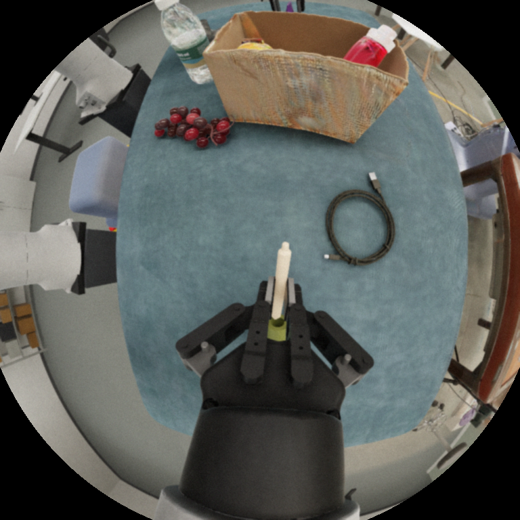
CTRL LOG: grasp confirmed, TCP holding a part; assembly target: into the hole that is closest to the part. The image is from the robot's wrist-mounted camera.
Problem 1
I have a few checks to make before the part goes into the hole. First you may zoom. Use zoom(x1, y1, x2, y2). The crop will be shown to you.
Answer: zoom(230, 260, 330, 360)
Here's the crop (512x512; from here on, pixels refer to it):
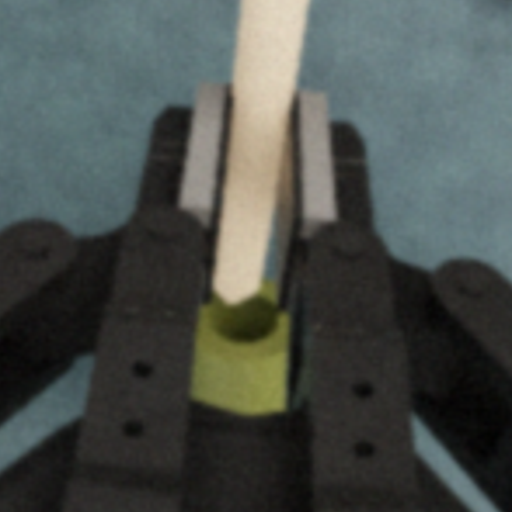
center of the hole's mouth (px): (244, 317)
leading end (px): (232, 298)
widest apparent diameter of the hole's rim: 71 px
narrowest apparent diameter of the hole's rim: 51 px
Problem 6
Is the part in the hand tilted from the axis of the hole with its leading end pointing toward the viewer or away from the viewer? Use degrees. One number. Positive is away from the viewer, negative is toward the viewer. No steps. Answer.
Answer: 6.8
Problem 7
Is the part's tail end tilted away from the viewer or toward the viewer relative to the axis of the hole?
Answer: toward
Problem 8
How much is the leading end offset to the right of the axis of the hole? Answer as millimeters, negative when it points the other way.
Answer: -2.8
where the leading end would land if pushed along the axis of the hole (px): (232, 304)
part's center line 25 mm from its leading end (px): (243, 226)
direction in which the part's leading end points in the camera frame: [-0.03, 0.80, 0.60]
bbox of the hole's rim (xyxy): [209, 292, 279, 343]
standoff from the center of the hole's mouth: 2.1 mm
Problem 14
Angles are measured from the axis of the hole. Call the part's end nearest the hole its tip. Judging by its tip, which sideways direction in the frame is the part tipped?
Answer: Left
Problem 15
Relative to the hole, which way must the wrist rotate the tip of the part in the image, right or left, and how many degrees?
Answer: Right, 4.3 degrees
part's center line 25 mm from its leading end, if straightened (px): (234, 215)
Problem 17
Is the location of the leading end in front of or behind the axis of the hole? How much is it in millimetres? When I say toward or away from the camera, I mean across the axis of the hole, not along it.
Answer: 3.7 mm behind
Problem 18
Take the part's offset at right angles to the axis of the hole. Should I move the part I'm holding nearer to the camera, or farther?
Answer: I should move it nearer.
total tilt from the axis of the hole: 8.1°
